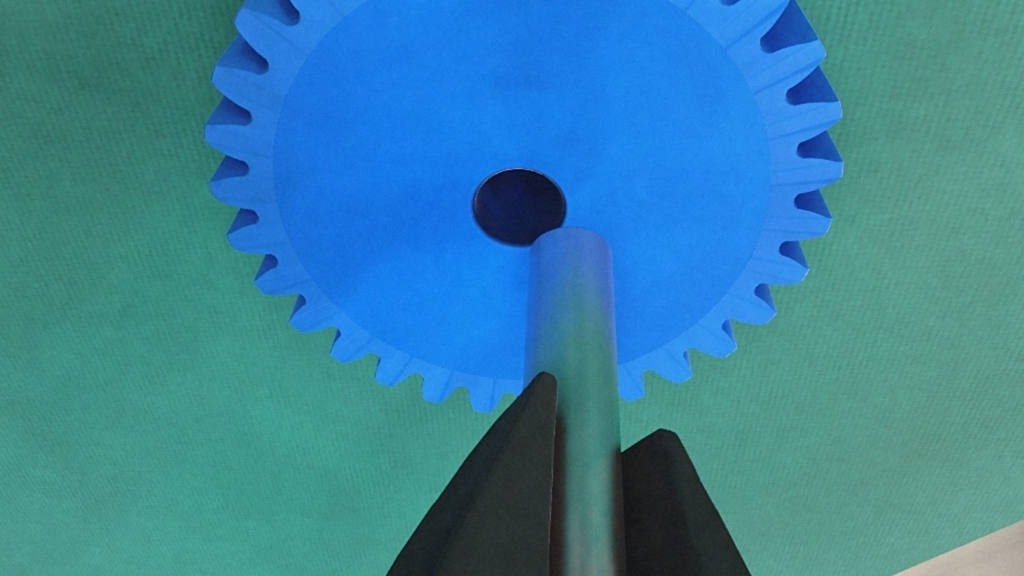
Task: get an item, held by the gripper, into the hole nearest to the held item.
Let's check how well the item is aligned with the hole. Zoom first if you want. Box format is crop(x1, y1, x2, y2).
crop(290, 110, 750, 570)
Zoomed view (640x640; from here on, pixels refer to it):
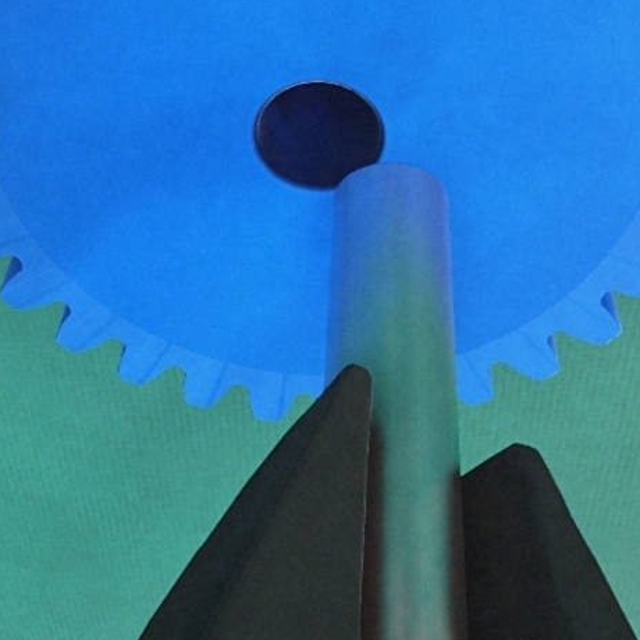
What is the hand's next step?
Tilt the item's back end 9° nearer to the camera, pivoting on its leading end. Shift the item 7.9 mm to the left. Then guide it straight in.
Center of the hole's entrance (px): (318, 138)
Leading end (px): (390, 201)
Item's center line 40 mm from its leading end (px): (389, 559)
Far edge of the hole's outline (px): (318, 188)
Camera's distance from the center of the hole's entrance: 12.8 cm
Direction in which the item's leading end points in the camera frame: [0.05, -0.76, 0.65]
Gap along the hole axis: 11.5 mm
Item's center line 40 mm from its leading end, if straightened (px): (395, 515)
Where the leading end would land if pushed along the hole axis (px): (389, 139)
